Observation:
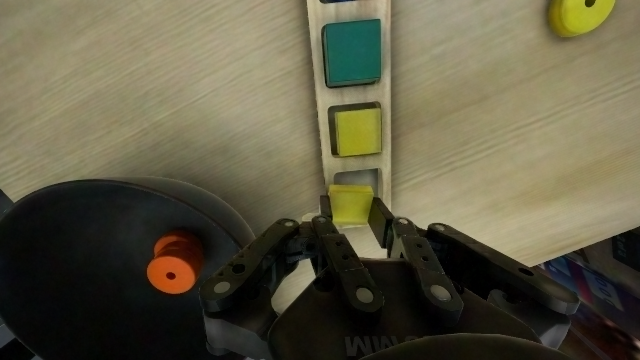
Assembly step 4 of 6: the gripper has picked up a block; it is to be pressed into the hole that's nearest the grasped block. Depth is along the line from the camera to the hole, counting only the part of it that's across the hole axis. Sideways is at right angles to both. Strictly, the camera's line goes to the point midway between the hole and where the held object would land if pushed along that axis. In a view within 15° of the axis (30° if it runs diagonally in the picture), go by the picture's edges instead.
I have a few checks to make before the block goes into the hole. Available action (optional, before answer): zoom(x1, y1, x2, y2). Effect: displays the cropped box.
zoom(290, 150, 420, 280)
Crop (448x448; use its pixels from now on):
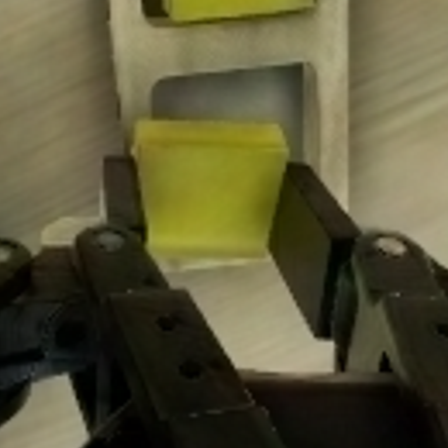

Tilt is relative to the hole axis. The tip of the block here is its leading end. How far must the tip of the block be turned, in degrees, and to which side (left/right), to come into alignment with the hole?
7 degrees, left

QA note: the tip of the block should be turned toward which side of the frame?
Left

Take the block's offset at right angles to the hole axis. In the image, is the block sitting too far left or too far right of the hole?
Left

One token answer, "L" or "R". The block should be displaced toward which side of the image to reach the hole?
R

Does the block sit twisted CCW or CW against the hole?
It sits twisted 9° CW.

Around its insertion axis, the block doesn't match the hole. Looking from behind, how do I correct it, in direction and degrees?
Counter-clockwise by 9°

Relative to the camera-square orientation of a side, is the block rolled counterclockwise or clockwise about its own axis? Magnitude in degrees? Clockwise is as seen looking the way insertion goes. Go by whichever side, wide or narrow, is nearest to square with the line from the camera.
clockwise, 17°

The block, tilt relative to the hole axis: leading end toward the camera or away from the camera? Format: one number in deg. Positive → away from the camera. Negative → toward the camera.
-13

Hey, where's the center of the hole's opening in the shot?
(237, 149)

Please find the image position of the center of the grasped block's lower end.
(198, 177)

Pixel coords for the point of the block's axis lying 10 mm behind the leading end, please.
(204, 204)

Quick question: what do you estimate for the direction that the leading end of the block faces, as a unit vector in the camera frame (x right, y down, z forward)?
[-0.02, -0.53, 0.85]

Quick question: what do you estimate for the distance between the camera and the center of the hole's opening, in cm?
18.2 cm

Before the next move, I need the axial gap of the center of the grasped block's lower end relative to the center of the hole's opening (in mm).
5.0 mm

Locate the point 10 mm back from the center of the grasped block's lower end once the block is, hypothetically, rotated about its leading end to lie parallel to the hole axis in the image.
(205, 194)

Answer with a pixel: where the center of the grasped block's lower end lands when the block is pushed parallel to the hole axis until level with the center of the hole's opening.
(195, 168)
